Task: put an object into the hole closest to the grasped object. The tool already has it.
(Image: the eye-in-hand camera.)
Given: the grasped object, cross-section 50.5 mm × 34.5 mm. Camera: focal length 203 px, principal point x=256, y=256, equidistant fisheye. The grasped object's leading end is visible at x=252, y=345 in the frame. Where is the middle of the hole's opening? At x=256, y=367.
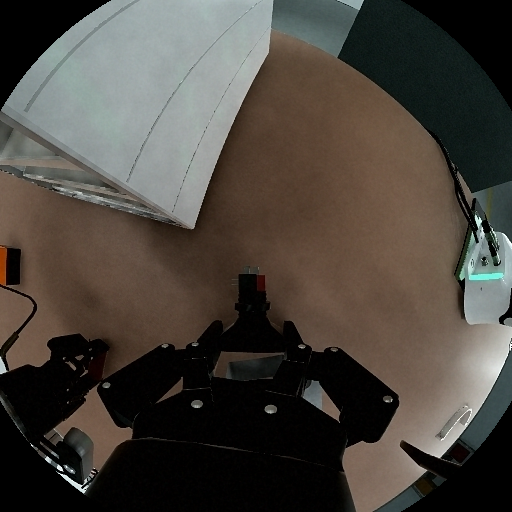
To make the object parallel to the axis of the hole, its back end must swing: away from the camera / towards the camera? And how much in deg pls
4 degrees towards
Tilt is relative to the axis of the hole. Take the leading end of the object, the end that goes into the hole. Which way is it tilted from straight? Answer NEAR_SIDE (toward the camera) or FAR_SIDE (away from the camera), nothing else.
NEAR_SIDE
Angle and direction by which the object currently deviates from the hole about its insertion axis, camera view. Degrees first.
5° clockwise
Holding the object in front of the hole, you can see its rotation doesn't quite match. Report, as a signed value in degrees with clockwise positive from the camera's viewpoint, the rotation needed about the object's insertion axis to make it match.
-5 degrees
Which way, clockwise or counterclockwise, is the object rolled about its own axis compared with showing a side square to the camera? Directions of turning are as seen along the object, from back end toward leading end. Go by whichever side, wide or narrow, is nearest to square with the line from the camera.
Clockwise
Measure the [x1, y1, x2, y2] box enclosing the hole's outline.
[224, 354, 291, 382]
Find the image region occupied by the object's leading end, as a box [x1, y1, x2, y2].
[217, 338, 285, 352]
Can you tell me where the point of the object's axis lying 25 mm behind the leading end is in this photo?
x=252, y=316
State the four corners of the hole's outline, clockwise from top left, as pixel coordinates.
x=228, y=362, x=283, y=354, x=291, y=373, x=224, y=382
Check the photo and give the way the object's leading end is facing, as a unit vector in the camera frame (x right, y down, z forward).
[0.01, 0.99, -0.11]
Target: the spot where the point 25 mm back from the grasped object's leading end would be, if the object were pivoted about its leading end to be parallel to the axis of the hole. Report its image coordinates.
x=248, y=316
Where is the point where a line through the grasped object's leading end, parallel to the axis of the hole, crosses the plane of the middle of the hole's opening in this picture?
x=256, y=367
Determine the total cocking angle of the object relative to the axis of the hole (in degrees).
9
